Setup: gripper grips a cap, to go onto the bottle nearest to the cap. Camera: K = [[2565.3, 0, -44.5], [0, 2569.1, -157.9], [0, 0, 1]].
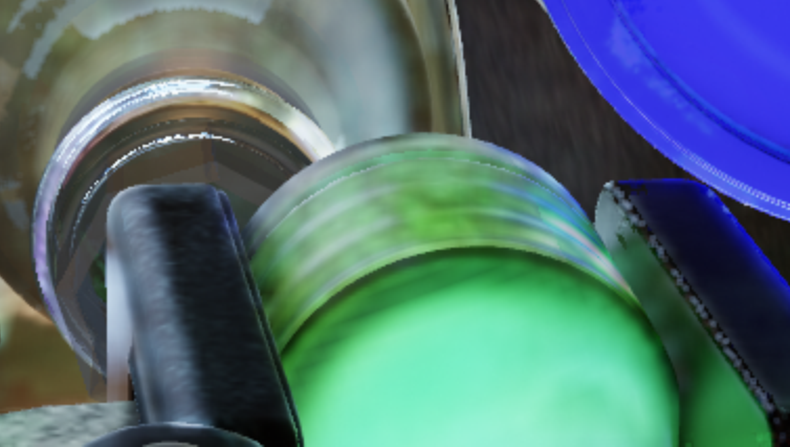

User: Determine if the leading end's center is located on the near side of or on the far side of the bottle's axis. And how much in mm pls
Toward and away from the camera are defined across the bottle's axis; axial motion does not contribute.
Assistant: 0 mm
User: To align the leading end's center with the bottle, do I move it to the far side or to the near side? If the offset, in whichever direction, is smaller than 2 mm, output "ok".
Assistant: ok
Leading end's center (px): [413, 317]
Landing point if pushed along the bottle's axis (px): [391, 261]
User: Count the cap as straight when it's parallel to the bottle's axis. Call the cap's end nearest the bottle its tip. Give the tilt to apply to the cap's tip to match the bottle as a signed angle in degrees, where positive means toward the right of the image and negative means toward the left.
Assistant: +2°
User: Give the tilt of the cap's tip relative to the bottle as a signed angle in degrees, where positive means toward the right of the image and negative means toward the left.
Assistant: -2°
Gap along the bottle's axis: 14 mm
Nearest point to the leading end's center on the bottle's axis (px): [207, 365]
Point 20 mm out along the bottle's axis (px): [209, 393]
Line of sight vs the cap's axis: 27°
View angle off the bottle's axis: 16°
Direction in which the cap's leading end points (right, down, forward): [-0.01, -0.26, 0.97]
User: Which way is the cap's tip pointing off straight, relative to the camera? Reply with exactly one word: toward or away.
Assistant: toward
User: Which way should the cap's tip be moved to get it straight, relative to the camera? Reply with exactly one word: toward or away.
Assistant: away
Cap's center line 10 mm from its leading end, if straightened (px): [430, 363]
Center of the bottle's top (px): [201, 306]
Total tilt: 10°
